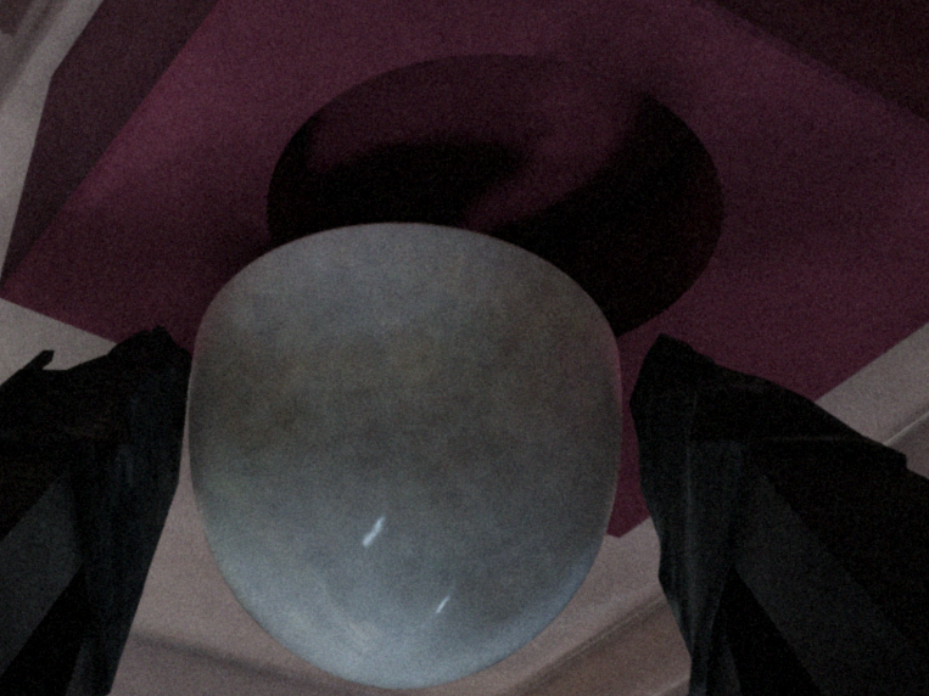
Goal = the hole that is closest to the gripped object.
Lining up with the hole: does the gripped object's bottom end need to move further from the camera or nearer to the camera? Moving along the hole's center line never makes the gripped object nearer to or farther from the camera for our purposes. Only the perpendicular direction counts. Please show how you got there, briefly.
Leading end at [405, 360], hole at [492, 222]
Gap along the axis ≈ 7.7 mm
Pushed straight in, it lands at [407, 294]
Its miss has a component of 73.1 px further from the camera
Scale that way ≈ 7.07 px/mm
Offset = 73.1 / 7.07 = 10.3 mm
Final answer: nearer
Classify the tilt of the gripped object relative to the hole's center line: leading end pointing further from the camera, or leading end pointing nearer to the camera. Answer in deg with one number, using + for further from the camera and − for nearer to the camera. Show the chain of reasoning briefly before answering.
If it were straight, the gripped object would be seen about 53° from end-on
It's seen about 51° from end-on
Its back end leans 53 - 51 = 2° nearer to the camera, so its leading end points further from the camera
Final answer: 2
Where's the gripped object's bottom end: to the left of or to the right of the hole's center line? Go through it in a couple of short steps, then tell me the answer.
Leading end at [405, 360], hole at [492, 222]
Gap along the axis ≈ 7.7 mm
Pushed straight in, it lands at [407, 294]
Its miss has a component of 83.6 px to the left
Scale that way ≈ 10.88 px/mm
Offset = 83.6 / 10.88 = 7.7 mm
Final answer: left
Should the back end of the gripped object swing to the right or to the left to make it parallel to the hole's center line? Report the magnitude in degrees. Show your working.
Leading end at [405, 360]
30 mm back along its center line: [394, 659]
If it were straight, that would be at [394, 667]
The difference has a component of 0.5 px to the right
At about 12.76 px/mm, that's 0.5 / 12.76 = 0.0 mm
Its back end leans asin(0.0 / 30) = 0° that way
Final answer: 0°
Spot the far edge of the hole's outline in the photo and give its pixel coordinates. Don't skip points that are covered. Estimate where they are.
[486, 362]
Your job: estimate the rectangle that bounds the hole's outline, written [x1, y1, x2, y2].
[266, 54, 722, 361]
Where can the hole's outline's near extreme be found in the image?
[499, 53]
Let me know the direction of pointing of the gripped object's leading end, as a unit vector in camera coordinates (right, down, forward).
[0.02, -0.69, 0.72]
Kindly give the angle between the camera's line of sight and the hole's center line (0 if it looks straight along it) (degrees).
48°
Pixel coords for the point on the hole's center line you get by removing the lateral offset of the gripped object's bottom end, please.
[492, 289]
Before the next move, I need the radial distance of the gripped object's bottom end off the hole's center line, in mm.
12.9 mm
